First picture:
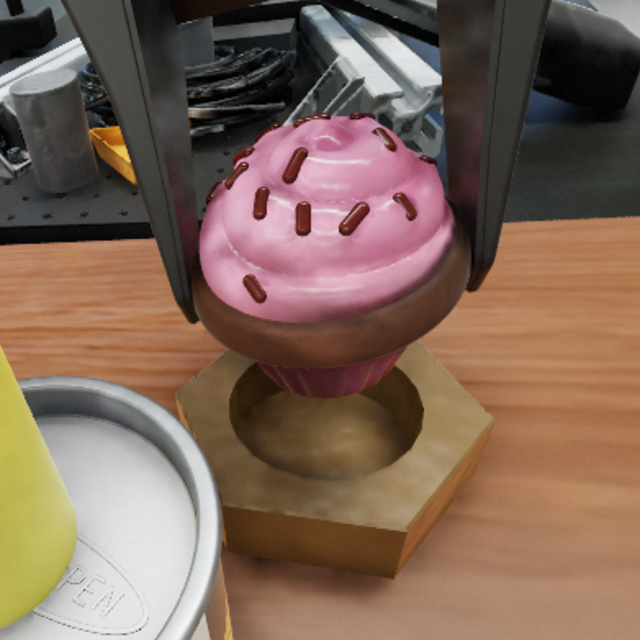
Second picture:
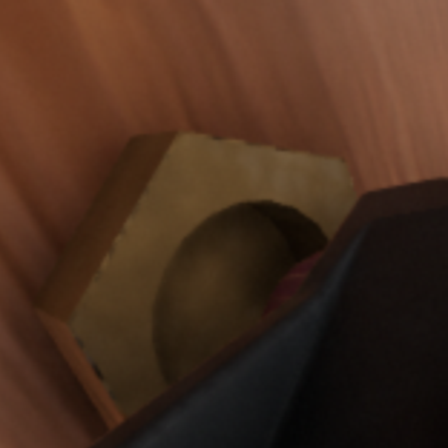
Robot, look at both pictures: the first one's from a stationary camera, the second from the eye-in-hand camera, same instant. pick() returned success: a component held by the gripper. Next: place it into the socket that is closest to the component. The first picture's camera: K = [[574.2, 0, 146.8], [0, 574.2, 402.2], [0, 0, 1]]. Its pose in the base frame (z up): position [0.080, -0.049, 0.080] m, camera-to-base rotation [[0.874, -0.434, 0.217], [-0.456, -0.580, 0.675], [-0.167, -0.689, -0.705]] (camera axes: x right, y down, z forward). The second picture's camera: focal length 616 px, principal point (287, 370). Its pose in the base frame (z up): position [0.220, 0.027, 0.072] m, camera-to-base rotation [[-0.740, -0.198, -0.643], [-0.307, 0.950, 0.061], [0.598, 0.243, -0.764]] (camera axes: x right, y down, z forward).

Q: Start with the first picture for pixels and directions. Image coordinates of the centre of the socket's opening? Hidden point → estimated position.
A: (322, 404)
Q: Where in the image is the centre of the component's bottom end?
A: (327, 351)
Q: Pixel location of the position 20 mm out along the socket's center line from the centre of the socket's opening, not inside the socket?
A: (326, 342)
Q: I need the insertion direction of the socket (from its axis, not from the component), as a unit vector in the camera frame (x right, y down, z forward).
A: [0.17, 0.69, 0.71]
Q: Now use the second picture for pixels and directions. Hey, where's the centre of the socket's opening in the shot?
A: (259, 318)
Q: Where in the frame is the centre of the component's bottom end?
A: (316, 333)
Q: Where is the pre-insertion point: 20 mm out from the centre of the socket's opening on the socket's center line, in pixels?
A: (324, 338)
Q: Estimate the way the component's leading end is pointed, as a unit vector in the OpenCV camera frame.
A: [-0.68, -0.27, 0.68]
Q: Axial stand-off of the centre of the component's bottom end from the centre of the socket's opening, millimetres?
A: 17.6 mm
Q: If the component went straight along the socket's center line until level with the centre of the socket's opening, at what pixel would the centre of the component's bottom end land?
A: (259, 316)
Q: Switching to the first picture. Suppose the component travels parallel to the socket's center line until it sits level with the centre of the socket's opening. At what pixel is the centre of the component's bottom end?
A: (323, 405)
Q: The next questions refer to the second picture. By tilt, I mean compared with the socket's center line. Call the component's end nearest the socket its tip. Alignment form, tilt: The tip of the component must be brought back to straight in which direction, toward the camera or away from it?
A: The tip must be brought back 7° away from the camera.
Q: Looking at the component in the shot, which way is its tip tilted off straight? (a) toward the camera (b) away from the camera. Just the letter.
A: a
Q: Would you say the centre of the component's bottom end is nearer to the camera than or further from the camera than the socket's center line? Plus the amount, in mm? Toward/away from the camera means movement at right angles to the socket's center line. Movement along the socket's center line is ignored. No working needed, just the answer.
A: 0.1 mm nearer
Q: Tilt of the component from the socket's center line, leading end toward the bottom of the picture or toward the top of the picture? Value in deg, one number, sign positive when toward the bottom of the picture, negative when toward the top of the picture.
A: -1
